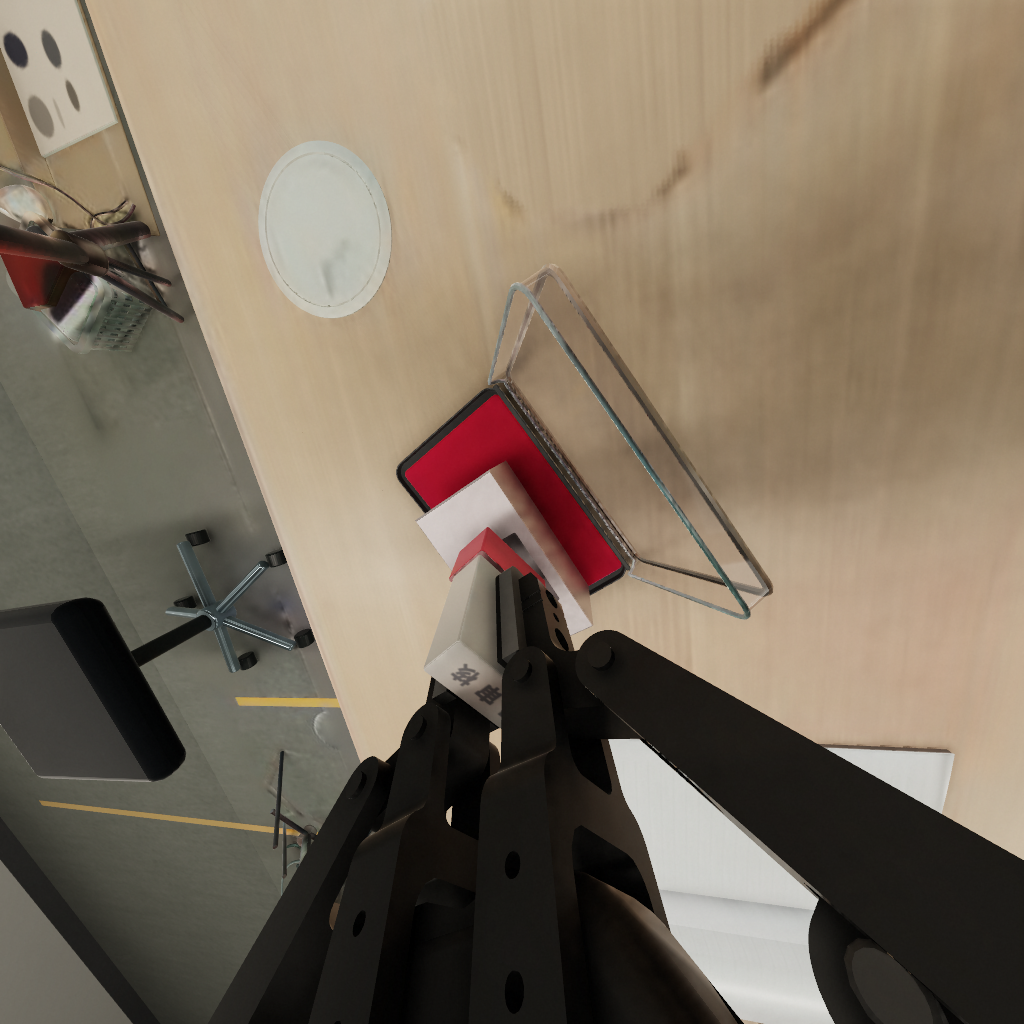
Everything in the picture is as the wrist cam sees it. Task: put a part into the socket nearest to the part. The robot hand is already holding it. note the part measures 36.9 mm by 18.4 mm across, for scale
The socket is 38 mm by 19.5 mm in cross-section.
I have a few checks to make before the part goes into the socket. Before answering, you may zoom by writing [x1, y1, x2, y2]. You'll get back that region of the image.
[330, 450, 680, 800]
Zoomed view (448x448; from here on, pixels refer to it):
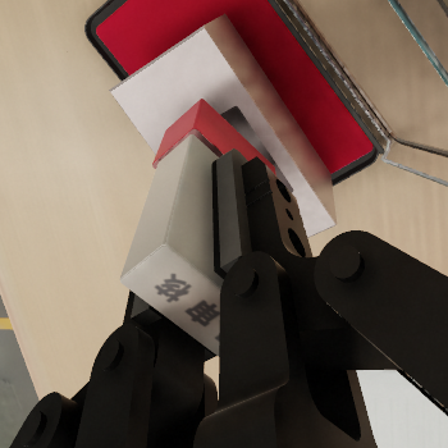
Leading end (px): [221, 149]
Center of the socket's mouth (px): [243, 161]
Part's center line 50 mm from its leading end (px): [209, 258]
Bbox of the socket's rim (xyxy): [192, 104, 294, 213]
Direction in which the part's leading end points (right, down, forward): [0.03, -0.34, 0.94]
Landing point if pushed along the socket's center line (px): [223, 143]
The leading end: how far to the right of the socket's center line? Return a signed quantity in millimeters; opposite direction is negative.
-9
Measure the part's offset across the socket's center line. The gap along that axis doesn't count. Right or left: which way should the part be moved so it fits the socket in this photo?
right
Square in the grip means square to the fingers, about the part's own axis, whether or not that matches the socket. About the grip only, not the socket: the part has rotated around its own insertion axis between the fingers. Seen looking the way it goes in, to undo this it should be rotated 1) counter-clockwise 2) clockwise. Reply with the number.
2
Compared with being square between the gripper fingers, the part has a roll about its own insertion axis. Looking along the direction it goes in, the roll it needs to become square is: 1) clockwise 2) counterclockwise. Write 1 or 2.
1
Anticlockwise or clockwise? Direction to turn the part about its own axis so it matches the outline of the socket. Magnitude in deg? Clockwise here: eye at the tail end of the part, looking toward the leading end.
Clockwise, 9°
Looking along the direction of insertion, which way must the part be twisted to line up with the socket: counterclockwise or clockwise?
clockwise
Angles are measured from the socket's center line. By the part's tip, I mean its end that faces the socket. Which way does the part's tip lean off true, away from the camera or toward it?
Toward
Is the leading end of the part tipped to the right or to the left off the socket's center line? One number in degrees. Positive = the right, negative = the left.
-9
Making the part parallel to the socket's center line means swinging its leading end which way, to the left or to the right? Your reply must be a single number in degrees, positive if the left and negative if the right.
-9
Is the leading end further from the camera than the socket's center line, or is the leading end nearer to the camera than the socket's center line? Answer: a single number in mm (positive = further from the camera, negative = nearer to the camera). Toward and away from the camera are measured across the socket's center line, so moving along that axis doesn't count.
-3
